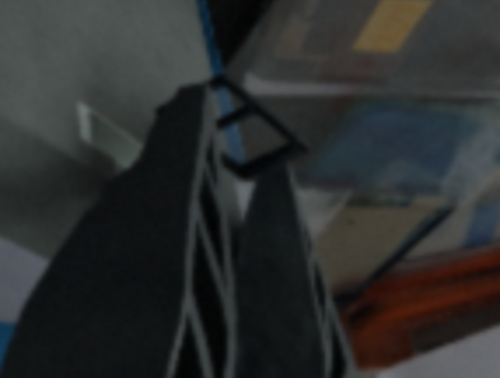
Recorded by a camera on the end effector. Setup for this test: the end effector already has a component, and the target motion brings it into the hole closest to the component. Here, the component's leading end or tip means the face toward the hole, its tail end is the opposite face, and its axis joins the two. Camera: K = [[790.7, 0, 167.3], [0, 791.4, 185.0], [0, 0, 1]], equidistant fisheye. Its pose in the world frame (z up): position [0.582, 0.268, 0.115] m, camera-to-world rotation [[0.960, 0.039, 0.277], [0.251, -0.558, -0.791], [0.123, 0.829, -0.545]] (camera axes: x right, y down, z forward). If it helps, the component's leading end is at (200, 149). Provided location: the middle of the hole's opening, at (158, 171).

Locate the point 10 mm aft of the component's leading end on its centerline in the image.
(249, 125)
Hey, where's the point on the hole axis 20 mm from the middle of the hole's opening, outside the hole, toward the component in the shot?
(260, 119)
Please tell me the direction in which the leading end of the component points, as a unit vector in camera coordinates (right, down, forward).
[-0.81, 0.38, 0.44]
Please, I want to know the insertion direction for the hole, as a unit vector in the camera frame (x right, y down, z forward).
[-0.80, 0.41, 0.43]
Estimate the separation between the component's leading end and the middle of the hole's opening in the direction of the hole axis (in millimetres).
5.6 mm
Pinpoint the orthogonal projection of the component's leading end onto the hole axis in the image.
(185, 157)
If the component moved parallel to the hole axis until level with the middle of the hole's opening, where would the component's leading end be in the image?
(174, 162)
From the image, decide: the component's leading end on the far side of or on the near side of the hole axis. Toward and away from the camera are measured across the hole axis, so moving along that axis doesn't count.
far side
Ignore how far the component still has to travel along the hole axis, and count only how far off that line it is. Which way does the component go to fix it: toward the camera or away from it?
Toward the camera, 7.5 mm.
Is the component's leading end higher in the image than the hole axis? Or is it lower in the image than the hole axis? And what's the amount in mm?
higher, 0.2 mm
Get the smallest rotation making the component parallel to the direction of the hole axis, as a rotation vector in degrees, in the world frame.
[-1, 1, 1]
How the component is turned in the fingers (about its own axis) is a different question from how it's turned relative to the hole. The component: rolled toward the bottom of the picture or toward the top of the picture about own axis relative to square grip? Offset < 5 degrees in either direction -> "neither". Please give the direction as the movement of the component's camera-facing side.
neither
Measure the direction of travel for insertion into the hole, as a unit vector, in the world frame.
[-0.64, -0.77, 0.00]
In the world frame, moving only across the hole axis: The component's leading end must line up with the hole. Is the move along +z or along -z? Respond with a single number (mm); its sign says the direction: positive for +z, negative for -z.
4.8
